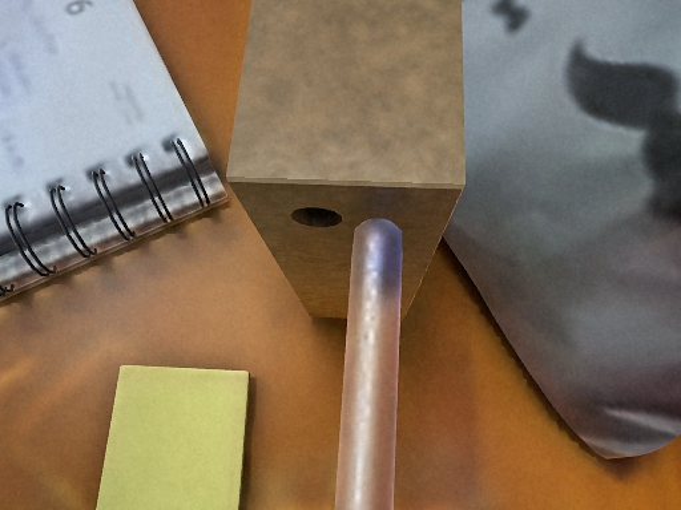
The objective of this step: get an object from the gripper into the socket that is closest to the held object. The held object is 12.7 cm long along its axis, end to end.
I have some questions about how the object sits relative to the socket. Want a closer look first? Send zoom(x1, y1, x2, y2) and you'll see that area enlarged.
zoom(240, 60, 560, 380)
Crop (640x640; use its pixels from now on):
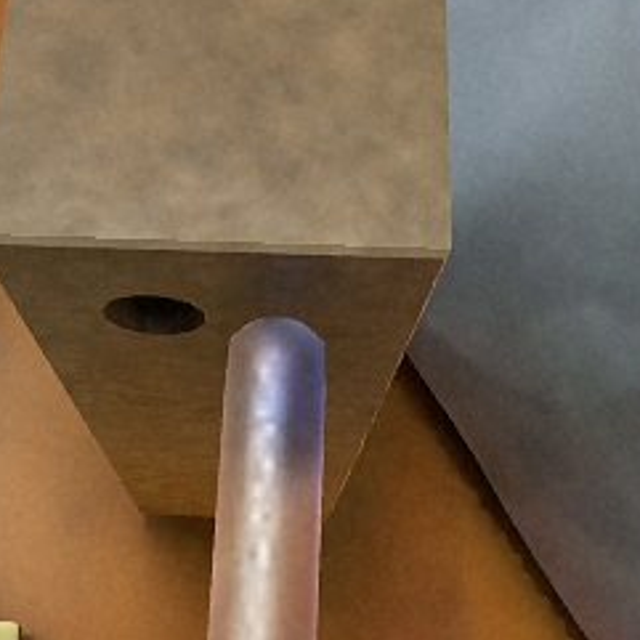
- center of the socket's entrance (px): (153,316)
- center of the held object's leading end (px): (278,327)
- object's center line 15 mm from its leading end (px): (267,530)
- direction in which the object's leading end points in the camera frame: [0.07, -0.95, 0.29]
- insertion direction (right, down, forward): [0.06, -0.95, 0.30]
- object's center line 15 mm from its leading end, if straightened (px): (270,530)
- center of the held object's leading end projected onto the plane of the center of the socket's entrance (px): (278,308)

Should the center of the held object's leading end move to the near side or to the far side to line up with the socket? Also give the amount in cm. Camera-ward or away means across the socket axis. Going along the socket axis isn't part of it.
far side, 0.29 cm

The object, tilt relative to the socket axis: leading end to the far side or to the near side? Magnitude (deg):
near side, 1°
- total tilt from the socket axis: 1°
